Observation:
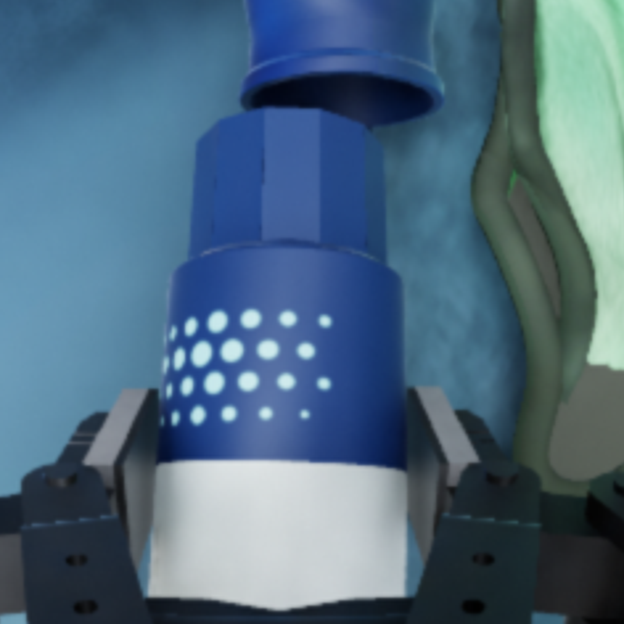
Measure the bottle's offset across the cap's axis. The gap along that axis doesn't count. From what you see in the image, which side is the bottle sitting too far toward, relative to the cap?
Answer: The left

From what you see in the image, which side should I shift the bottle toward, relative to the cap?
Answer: The right

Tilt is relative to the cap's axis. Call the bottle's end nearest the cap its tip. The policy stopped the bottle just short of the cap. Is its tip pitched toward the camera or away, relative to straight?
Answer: Its tip is pitched away from the camera.

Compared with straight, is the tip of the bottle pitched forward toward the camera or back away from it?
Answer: The tip is pitched back away from the camera.

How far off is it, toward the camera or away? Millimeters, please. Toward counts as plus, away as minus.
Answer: +6.3 mm

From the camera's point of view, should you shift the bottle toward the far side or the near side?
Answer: The far side
